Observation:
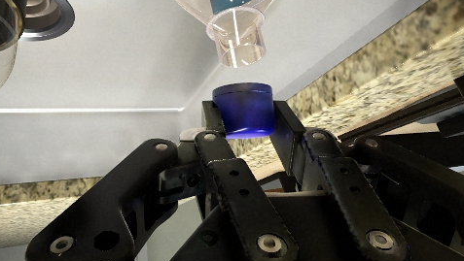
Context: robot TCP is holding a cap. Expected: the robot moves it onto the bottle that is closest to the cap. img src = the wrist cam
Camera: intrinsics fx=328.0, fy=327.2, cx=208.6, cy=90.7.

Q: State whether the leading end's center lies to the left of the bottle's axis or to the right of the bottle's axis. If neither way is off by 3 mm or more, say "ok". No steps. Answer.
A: Left
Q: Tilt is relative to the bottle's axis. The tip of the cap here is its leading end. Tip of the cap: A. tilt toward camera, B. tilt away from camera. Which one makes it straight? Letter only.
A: B
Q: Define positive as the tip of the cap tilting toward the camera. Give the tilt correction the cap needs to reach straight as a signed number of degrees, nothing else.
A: -8.3
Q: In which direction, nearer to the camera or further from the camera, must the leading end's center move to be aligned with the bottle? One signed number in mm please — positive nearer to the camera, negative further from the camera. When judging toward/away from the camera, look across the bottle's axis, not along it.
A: +2.1
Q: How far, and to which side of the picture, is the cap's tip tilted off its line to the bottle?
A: 8.0° to the right
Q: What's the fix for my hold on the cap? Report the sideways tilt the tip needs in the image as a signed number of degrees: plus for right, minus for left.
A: -8.0°
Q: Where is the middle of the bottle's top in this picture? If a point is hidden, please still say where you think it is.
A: [242, 56]
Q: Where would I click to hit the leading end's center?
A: [241, 90]
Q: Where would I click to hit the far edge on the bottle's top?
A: [244, 66]
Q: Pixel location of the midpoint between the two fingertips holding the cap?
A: [241, 117]
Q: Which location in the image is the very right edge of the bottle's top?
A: [266, 50]
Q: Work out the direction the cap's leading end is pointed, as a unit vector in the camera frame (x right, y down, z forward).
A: [-0.04, -0.97, 0.24]
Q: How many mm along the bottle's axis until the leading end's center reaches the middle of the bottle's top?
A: 18.0 mm
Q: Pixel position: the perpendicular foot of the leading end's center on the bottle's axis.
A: [249, 87]
